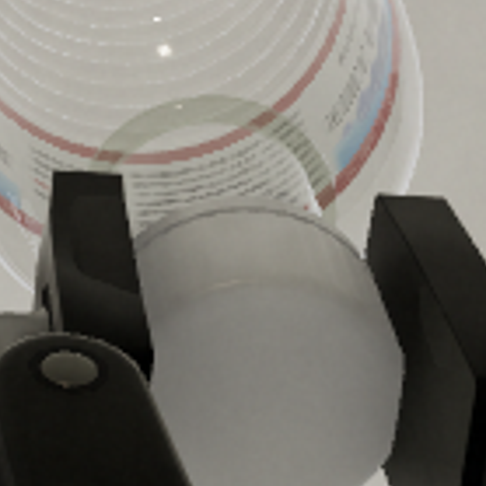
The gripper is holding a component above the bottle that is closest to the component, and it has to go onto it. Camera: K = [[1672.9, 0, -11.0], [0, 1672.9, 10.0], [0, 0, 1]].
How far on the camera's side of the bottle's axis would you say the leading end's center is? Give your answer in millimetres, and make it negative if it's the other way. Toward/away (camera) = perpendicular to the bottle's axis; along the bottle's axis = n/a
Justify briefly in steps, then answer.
Leading end at (235, 324), bottle at (206, 219)
Gap along the axis ≈ 25.1 mm
Pushed straight on, it lands at (204, 205)
Its miss has a component of 14.1 px toward the camera
Scale that way ≈ 7.84 px/mm
Offset = 14.1 / 7.84 = 1.8 mm
So: 1.8
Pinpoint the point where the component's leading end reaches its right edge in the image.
(376, 289)
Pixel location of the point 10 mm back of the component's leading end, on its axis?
(251, 380)
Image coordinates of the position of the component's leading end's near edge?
(203, 200)
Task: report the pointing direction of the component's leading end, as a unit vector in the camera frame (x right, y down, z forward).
[-0.01, -0.34, 0.94]
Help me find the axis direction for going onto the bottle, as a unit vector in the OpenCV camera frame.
[0.00, -0.36, 0.93]
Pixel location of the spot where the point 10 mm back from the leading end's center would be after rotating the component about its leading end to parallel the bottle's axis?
(250, 381)
